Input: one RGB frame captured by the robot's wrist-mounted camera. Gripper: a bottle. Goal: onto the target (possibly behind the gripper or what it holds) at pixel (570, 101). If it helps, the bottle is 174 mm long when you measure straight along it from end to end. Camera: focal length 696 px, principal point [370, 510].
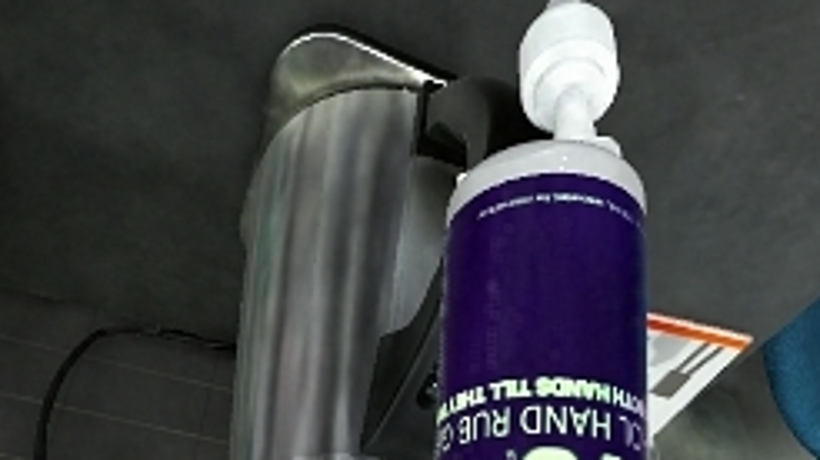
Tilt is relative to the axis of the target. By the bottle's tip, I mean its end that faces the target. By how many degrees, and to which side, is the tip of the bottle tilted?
4° to the right

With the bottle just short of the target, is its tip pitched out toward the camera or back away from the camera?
Out toward the camera

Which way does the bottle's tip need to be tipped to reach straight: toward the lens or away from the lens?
Away from the lens, by 14°.

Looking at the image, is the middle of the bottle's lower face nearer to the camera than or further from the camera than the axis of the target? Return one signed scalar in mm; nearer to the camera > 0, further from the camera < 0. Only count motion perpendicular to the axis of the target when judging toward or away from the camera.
4.2

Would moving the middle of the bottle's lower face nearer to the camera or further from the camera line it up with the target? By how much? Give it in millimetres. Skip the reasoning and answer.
further, 4.2 mm
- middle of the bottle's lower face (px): [542, 201]
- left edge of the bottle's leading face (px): [454, 214]
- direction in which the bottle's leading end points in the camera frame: [0.07, -0.97, 0.24]
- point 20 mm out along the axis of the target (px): [575, 146]
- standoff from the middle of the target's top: 44.2 mm
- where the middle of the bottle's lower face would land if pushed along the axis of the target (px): [535, 95]
